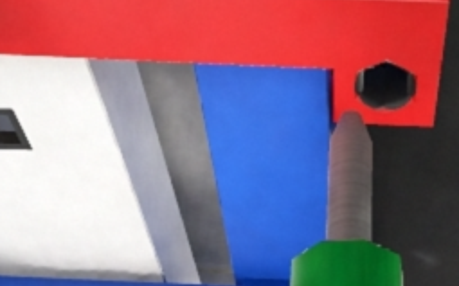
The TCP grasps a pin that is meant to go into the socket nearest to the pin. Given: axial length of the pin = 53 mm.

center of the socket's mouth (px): [385, 87]
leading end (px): [351, 115]
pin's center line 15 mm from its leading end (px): [349, 204]
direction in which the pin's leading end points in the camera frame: [0.01, -0.91, 0.41]
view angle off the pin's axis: 52.0°
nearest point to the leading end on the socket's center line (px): [383, 130]
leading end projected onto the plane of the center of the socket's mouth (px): [353, 71]
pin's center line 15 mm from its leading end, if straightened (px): [346, 195]
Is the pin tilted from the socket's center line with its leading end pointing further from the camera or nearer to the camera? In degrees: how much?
7.3° nearer
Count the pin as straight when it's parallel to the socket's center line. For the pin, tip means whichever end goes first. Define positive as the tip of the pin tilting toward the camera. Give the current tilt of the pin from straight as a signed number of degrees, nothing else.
7.3
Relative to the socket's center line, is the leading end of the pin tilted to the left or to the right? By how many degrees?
1.8° left
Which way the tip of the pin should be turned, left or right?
It should be turned to the right.
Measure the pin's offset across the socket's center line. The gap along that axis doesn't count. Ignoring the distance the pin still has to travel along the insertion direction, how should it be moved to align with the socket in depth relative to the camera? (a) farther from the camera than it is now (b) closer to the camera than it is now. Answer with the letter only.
a
